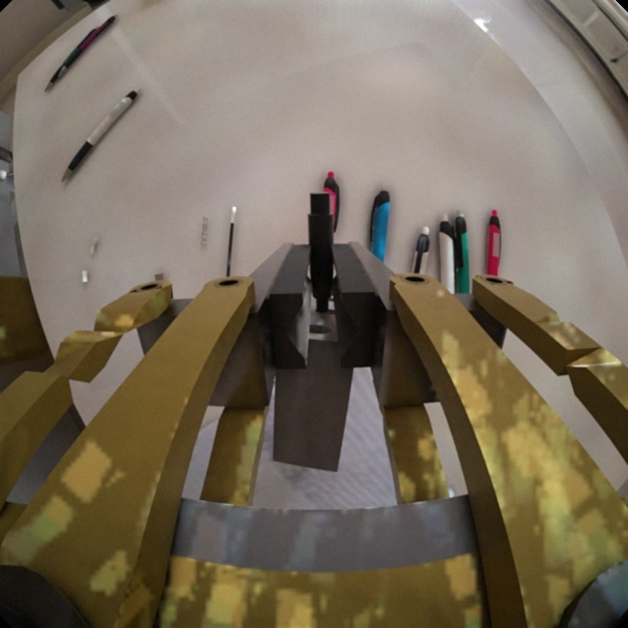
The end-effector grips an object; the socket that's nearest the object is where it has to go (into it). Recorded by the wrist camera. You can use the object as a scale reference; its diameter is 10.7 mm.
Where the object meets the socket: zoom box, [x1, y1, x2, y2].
[270, 220, 380, 330]
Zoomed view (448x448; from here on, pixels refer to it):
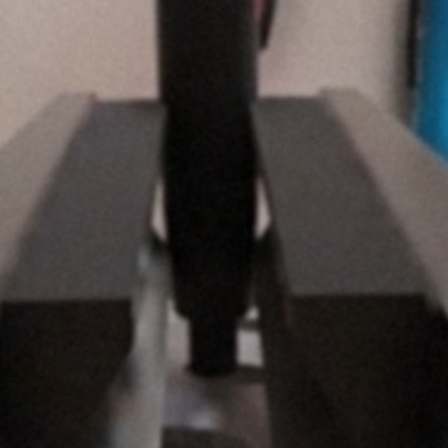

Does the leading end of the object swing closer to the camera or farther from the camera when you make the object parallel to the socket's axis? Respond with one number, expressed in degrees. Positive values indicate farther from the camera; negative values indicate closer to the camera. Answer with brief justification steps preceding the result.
If it were straight, the object would be seen about 77° from end-on
It's seen about 64° from end-on
Its back end leans 77 - 64 = 13° closer to the camera, so its leading end points farther from the camera
Answer: -13
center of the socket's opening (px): (232, 372)
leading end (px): (213, 367)
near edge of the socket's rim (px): (232, 384)
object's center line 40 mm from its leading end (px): (206, 21)
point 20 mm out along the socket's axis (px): (248, 202)
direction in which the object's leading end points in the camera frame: [0.03, 0.89, 0.45]

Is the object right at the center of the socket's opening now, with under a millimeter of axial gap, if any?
yes
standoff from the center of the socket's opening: 0.8 mm
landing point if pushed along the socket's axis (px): (213, 374)
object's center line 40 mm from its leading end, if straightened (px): (244, 18)
